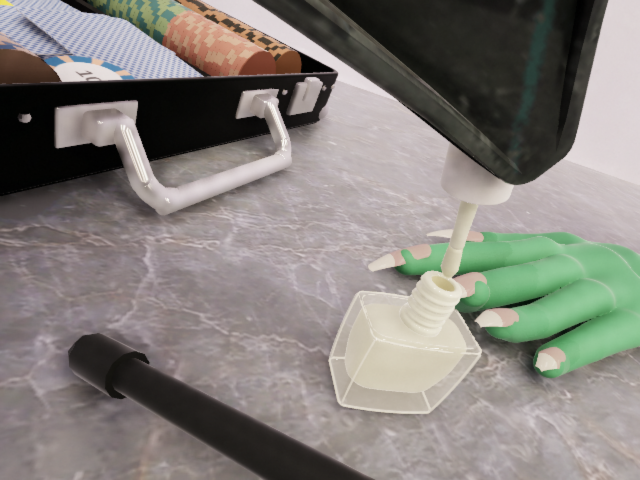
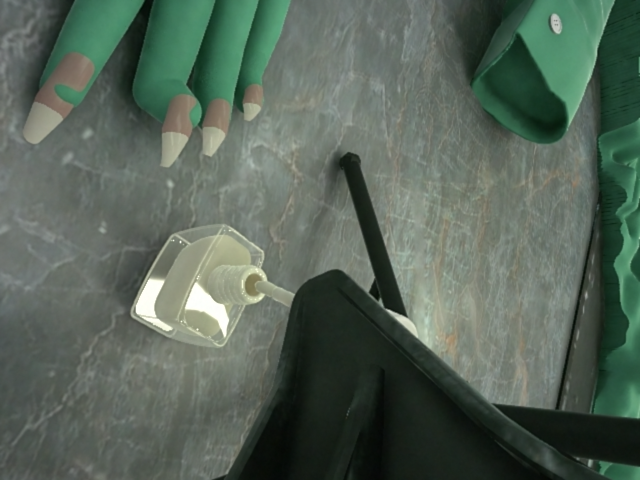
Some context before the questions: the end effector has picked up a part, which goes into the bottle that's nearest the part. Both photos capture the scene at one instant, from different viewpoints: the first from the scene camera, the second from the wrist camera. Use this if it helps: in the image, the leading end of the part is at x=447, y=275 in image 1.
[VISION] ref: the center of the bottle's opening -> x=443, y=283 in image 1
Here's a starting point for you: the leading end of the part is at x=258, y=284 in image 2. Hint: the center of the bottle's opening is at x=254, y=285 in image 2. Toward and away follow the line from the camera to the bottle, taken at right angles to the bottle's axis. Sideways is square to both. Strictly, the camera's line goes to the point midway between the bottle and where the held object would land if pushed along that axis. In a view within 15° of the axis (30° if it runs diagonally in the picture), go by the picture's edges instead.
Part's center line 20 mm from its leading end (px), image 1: x=466, y=213
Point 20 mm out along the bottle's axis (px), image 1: x=484, y=224
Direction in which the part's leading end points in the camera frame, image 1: [-0.04, 0.80, 0.60]
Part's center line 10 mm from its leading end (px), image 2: x=276, y=293
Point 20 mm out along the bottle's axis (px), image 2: x=302, y=284
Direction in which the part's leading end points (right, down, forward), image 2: [-0.59, -0.20, 0.78]
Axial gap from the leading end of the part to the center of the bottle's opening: 2.3 mm
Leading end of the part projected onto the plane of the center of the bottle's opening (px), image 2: x=253, y=284
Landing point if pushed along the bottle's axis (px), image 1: x=442, y=281
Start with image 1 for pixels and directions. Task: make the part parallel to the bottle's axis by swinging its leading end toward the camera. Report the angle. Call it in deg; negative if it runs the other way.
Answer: 12
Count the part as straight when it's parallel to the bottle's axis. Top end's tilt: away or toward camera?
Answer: toward
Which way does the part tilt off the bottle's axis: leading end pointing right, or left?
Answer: Right
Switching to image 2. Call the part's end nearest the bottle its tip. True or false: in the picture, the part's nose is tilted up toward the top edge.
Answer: True
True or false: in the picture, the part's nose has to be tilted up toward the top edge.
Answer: False
